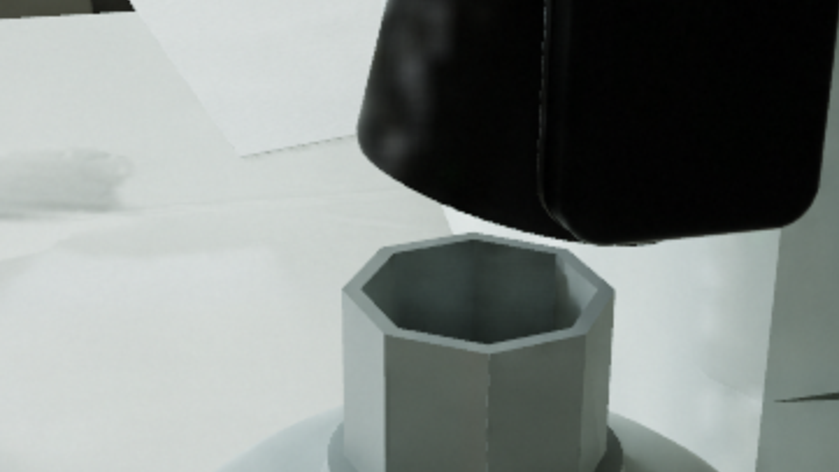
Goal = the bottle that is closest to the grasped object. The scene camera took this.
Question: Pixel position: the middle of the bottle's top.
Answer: (480, 289)

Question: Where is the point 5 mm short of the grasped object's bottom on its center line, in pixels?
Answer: (534, 129)

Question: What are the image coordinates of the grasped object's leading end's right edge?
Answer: (678, 229)

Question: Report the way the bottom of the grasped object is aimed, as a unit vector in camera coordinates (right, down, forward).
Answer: [-0.31, 0.89, 0.33]

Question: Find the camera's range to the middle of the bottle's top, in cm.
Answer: 16.8 cm

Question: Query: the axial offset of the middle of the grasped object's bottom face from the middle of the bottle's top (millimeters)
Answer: 9 mm

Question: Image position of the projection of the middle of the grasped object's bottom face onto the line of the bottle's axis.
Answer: (482, 193)

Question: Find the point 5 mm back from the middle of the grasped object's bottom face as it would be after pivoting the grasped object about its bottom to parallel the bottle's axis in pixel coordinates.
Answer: (520, 129)

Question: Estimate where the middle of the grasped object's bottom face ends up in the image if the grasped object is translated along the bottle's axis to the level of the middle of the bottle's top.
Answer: (515, 280)

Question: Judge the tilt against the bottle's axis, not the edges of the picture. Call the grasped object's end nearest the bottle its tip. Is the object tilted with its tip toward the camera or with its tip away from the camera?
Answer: It's tilted 8° with its tip toward the camera.

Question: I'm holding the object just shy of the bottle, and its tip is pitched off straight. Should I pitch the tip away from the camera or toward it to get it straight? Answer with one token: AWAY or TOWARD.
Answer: AWAY

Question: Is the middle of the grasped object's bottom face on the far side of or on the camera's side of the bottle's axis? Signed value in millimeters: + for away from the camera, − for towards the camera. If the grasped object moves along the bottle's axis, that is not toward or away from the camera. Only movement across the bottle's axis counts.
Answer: 2

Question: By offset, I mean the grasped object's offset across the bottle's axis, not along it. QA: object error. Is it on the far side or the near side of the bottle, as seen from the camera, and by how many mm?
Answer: Far side, 2 mm

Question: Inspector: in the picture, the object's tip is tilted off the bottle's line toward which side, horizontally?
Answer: Left

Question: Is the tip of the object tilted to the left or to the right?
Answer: The tip is tilted to the left.
